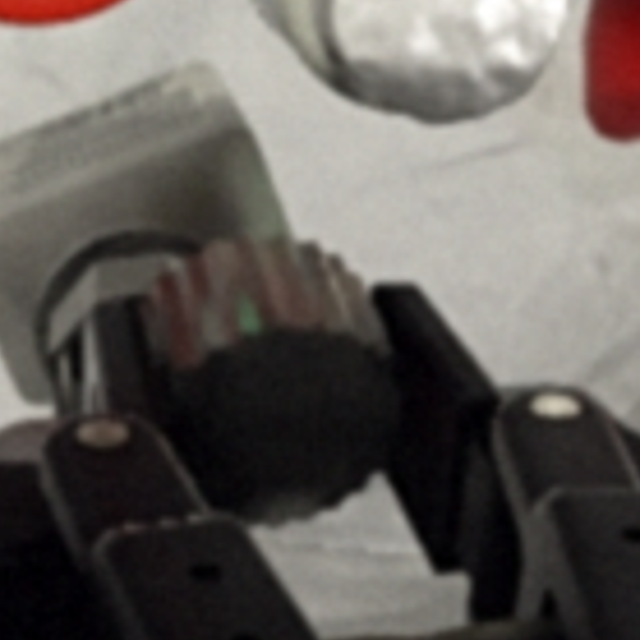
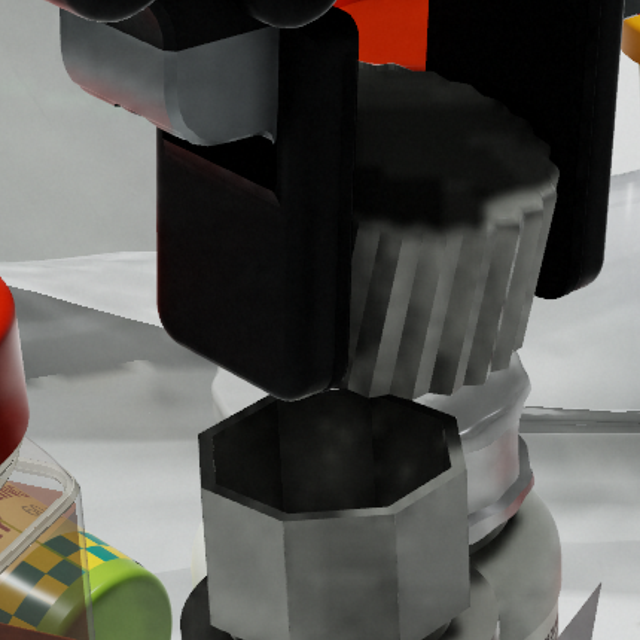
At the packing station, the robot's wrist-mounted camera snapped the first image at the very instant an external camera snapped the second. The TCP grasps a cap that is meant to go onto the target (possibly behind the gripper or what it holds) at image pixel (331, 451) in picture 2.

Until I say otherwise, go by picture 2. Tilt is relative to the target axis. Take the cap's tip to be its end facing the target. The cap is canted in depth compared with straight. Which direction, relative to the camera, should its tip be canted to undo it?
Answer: Toward the camera
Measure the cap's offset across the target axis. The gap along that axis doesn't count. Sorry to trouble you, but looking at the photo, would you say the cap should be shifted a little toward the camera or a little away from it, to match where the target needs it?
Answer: toward
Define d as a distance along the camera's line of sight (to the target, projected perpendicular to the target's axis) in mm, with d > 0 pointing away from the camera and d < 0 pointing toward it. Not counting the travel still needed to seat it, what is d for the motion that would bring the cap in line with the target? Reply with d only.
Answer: -15.6
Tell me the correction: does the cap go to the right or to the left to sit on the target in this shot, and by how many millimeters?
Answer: To the left, 3.9 millimeters
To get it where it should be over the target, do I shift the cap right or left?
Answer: left
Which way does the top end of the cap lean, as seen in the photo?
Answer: Right
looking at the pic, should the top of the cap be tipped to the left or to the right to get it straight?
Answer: left
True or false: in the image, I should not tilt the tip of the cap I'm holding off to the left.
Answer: True
